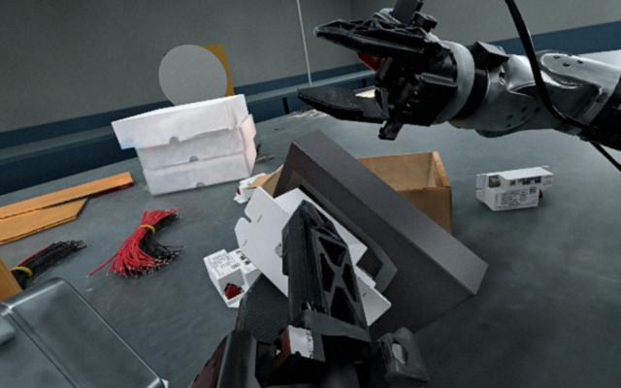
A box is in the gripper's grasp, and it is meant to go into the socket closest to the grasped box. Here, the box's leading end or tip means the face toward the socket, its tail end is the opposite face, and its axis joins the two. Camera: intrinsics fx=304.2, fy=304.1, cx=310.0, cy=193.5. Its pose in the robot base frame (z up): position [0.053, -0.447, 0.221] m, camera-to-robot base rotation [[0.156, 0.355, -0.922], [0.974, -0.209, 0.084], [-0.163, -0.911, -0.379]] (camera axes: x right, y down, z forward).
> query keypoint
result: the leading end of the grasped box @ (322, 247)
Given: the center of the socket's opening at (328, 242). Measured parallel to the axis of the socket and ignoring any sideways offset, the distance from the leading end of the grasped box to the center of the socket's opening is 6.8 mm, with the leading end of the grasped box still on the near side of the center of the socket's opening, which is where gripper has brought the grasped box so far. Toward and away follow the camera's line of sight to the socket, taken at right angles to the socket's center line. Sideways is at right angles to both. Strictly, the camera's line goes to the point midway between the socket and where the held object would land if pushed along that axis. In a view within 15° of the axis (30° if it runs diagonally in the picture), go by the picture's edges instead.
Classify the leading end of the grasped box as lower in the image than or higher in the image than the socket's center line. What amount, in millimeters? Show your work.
Leading end at (322, 247), socket at (328, 242)
Gap along the axis ≈ 6.8 mm
Pushed straight in, it lands at (328, 241)
Its miss has a component of 0.5 px up in the image
Scale that way ≈ 1.73 px/mm
Offset = 0.5 / 1.73 = 0.3 mm
Answer: 0.3 mm higher

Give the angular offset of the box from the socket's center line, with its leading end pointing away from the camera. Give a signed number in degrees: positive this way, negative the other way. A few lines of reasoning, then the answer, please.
If it were straight, the box would be seen about 52° from end-on
It's seen about 35° from end-on
Its tail end leans 52 - 35 = 17° toward the camera, so its leading end points away from the camera
Answer: 17

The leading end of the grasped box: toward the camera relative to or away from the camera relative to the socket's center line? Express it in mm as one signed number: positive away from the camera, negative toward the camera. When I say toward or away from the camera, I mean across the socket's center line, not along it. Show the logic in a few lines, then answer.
Leading end at (322, 247), socket at (328, 242)
Gap along the axis ≈ 6.8 mm
Pushed straight in, it lands at (328, 241)
Its miss has a component of 0.8 px toward the camera
Scale that way ≈ 1.1 px/mm
Offset = 0.8 / 1.1 = 0.7 mm
Answer: -0.7

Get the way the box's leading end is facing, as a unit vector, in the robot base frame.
[-0.80, 0.57, -0.17]

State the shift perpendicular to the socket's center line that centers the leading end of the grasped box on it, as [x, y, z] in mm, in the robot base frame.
[-0.3, -0.2, -0.7]
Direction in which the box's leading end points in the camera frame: [0.46, -0.25, 0.86]
